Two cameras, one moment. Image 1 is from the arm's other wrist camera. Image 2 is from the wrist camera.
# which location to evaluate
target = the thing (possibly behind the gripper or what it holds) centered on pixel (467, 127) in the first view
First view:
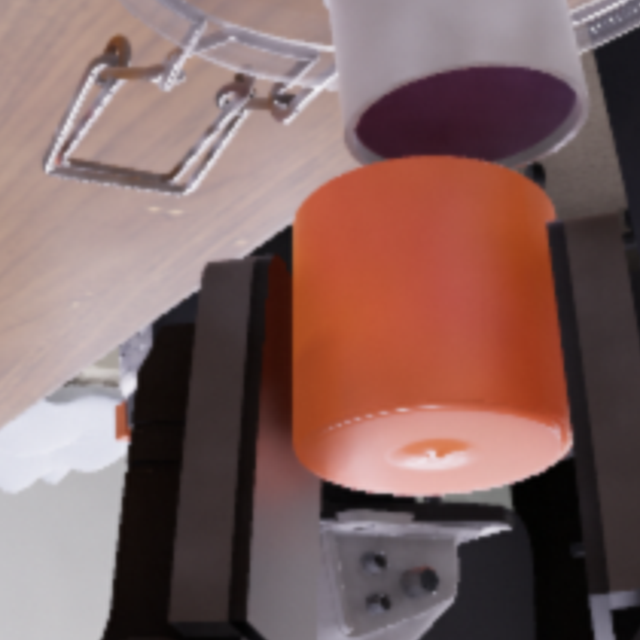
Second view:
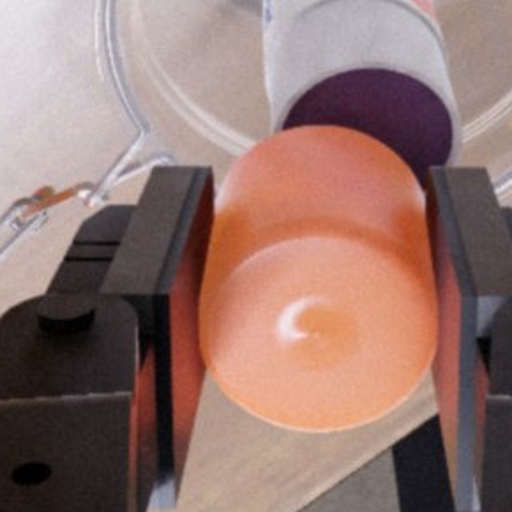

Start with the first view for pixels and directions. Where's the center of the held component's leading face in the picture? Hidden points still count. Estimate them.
(424, 228)
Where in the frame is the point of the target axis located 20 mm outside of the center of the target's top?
(498, 314)
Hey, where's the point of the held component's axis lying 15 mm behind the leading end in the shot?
(430, 360)
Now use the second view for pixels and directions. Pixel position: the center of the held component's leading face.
(320, 222)
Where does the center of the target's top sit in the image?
(367, 146)
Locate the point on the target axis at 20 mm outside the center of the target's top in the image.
(381, 239)
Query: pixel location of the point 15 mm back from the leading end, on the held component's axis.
(319, 285)
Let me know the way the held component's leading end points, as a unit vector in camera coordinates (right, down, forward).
[0.01, -0.30, 0.96]
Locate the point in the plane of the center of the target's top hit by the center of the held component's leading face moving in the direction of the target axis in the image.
(318, 190)
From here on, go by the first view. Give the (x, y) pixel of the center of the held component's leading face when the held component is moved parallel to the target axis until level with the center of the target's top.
(415, 167)
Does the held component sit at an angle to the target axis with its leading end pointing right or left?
Right
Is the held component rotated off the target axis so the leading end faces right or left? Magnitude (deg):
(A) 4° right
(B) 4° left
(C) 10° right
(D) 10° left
A
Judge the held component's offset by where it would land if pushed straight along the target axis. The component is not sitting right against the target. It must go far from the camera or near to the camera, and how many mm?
Near to the camera, by 7.2 mm.
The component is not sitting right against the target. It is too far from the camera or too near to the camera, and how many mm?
Too far from the camera, by 7.2 mm.
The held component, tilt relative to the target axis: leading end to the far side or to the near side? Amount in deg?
7° to the far side
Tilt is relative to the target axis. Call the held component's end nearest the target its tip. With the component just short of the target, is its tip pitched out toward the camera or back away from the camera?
Back away from the camera
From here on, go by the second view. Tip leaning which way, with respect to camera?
Away from the camera.
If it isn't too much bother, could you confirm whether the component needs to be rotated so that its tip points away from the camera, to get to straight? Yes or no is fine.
No
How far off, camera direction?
6.0 mm too far from the camera.
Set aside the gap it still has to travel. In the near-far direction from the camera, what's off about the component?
It's too far from the camera.
